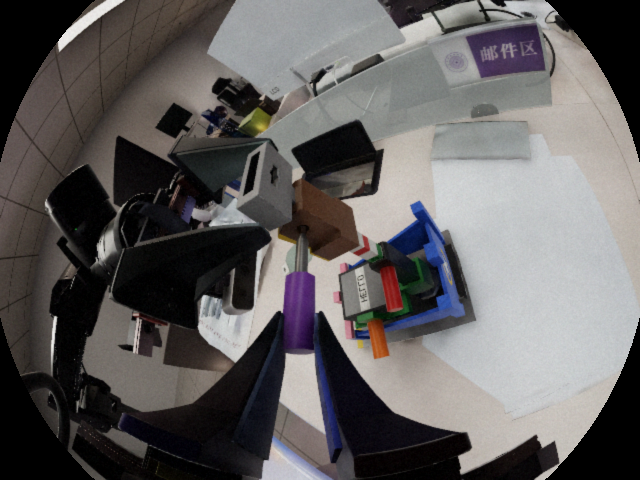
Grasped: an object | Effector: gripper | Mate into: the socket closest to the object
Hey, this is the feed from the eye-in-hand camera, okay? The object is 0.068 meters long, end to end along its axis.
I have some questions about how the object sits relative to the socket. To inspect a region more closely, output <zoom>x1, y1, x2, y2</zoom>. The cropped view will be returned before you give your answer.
<zoom>250, 190, 350, 290</zoom>
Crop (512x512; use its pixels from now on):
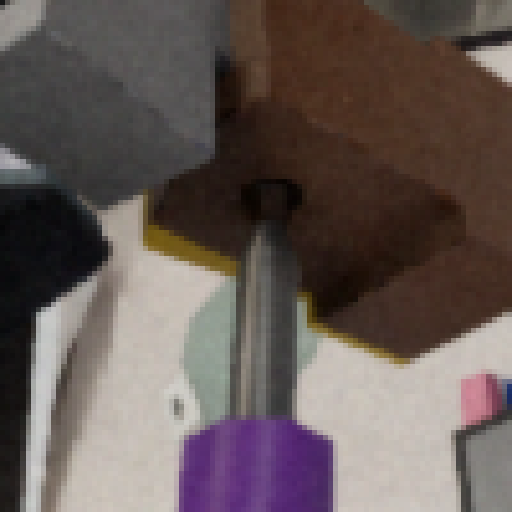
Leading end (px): [270, 227]
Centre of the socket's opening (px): [271, 202]
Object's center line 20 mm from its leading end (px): [263, 371]
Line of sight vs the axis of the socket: 55 deg
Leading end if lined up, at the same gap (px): [271, 210]
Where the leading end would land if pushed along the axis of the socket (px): [269, 219]
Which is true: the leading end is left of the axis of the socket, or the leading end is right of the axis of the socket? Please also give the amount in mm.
0.2 mm left
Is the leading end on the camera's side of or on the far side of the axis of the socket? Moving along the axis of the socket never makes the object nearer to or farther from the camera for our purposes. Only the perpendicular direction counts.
Far side
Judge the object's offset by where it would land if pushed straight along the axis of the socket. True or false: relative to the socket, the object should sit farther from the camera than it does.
False
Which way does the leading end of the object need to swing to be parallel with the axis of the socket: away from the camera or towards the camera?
Towards
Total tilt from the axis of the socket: 8 deg
